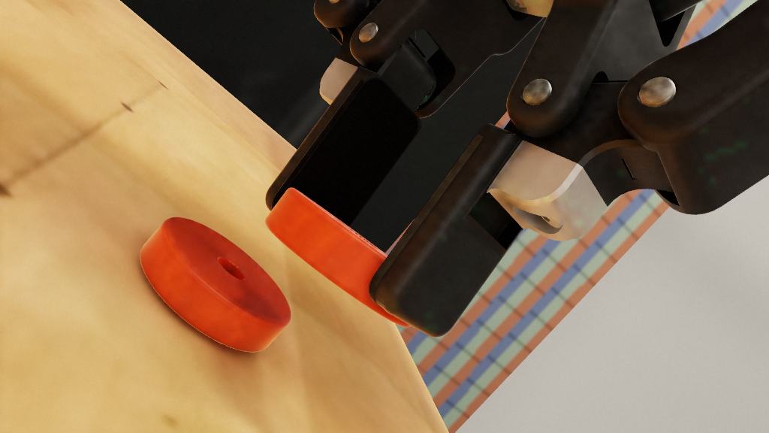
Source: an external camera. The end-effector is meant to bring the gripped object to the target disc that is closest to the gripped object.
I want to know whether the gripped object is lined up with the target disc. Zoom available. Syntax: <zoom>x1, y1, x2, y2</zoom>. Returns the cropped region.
<zoom>90, 23, 500, 433</zoom>
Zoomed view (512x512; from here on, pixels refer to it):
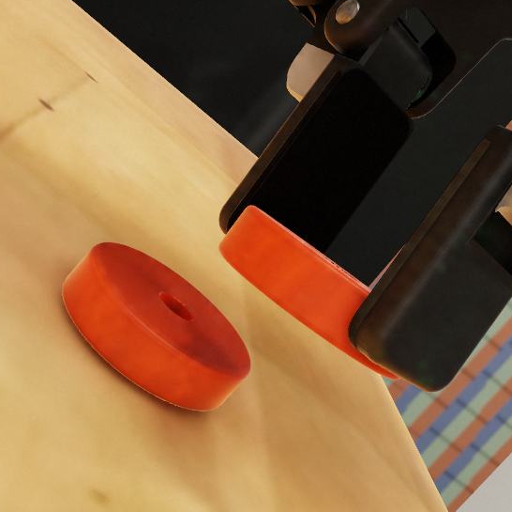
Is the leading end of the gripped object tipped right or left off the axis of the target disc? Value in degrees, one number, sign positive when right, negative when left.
+5
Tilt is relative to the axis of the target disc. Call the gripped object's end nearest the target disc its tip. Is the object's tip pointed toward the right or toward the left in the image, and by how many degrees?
Toward the right, 5°
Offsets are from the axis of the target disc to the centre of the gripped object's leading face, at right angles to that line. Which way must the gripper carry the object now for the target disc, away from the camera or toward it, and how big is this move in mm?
Away from the camera, 16.6 mm.
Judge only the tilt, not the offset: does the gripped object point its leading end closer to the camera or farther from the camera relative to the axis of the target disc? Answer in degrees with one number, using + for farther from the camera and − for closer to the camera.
-7
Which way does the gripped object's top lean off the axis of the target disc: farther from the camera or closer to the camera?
Farther
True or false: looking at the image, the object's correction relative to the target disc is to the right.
False
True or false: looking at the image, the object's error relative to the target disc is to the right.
True
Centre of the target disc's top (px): (177, 306)
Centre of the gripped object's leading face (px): (308, 314)
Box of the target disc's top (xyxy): [93, 240, 253, 376]
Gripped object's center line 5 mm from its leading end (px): (325, 289)
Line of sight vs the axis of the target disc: 72°
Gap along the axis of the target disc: 0.0187 m
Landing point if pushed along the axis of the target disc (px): (234, 396)
